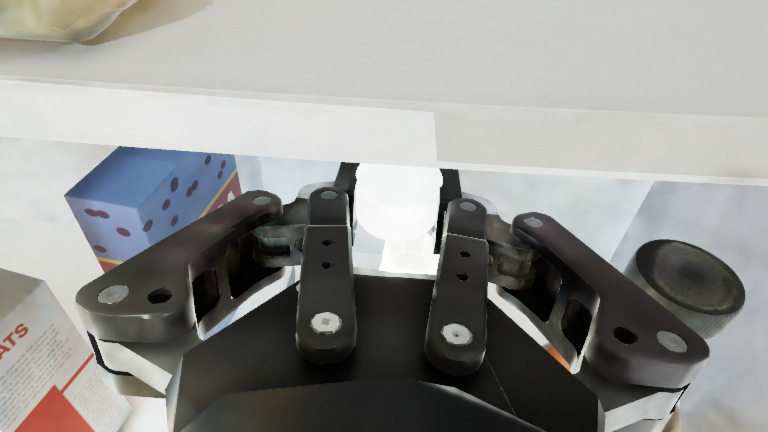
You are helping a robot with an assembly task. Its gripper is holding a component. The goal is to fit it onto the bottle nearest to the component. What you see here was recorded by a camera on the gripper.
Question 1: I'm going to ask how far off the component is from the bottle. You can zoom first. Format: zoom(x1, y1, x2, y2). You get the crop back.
zoom(300, 150, 470, 320)
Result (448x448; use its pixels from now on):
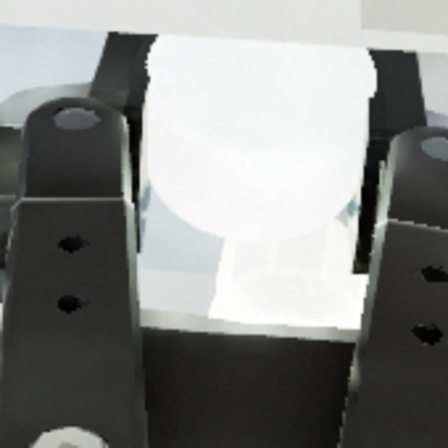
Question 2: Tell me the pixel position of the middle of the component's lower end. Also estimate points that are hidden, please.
[252, 155]
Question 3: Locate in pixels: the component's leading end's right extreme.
[362, 169]
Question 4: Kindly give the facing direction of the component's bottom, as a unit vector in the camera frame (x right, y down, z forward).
[-0.05, 0.65, 0.76]
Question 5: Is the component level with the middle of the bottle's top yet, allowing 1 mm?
No
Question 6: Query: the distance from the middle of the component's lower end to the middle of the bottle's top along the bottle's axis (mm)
23.7 mm
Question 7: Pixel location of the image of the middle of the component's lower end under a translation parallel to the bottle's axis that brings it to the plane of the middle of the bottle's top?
[240, 272]
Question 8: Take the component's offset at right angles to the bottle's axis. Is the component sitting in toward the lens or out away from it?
in
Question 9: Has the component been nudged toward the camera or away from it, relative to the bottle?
Toward it
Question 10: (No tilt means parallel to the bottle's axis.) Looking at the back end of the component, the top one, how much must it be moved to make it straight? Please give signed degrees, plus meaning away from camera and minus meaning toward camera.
+7°
